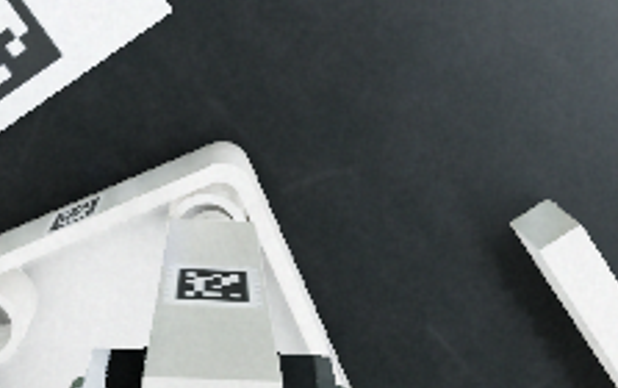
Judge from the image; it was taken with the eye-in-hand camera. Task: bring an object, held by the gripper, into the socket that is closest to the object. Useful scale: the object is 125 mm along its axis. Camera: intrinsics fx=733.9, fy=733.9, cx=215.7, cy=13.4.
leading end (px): [211, 235]
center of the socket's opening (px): [206, 232]
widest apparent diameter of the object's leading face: 52 px
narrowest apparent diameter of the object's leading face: 51 px
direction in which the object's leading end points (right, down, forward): [0.00, -0.06, 1.00]
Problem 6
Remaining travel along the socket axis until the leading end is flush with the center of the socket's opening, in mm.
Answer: Can't tell exactly from this far: about 0 to 20 mm. A closer look would help.
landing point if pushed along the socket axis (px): [211, 224]
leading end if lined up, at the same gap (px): [206, 243]
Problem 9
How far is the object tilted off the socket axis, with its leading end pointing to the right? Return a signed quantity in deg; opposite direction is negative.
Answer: 0.0
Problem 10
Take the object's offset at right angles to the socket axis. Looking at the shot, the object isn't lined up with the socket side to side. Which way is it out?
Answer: Right
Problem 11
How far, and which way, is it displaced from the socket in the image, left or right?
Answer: 1.8 mm right
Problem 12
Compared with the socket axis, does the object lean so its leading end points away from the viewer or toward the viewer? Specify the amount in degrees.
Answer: away, 2.5 degrees
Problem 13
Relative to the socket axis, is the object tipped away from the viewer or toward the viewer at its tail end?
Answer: toward
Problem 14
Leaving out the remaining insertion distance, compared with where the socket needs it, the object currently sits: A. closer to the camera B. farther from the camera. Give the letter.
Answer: A
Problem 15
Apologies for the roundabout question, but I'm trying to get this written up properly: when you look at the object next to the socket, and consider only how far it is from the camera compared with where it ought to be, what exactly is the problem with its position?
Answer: It's too close to the camera
